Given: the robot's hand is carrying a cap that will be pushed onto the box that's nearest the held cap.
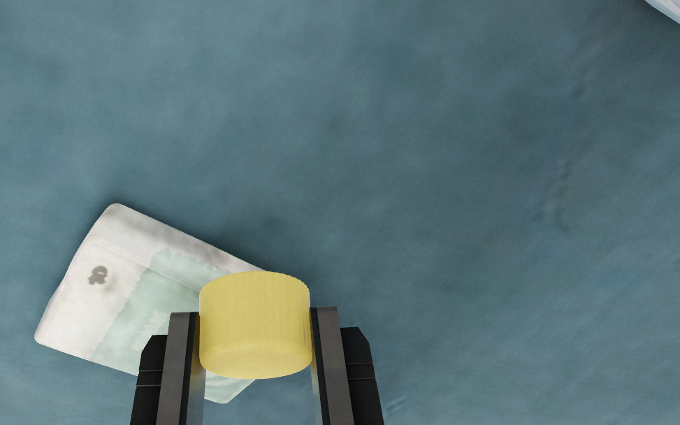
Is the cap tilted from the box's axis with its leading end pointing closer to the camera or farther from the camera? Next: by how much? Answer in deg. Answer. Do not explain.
Closer, 20 degrees
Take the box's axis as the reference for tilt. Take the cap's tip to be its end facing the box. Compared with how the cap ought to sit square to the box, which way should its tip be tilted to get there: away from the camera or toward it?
Away from the camera
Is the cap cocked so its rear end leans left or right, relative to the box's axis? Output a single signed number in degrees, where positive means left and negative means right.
-2
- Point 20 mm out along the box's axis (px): (161, 392)
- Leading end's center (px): (254, 294)
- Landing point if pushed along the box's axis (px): (253, 275)
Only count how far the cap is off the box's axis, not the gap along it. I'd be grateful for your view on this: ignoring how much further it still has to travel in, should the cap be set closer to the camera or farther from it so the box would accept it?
farther
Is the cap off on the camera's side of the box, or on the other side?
the camera's side
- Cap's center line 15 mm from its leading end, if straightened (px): (255, 337)
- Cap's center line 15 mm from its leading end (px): (255, 347)
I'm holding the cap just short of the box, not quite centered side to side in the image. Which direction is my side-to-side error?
Rightward.
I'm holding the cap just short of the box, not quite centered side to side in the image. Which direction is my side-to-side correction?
Leftward.
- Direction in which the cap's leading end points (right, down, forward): [-0.02, -0.89, 0.45]
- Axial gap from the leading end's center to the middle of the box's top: 8 mm
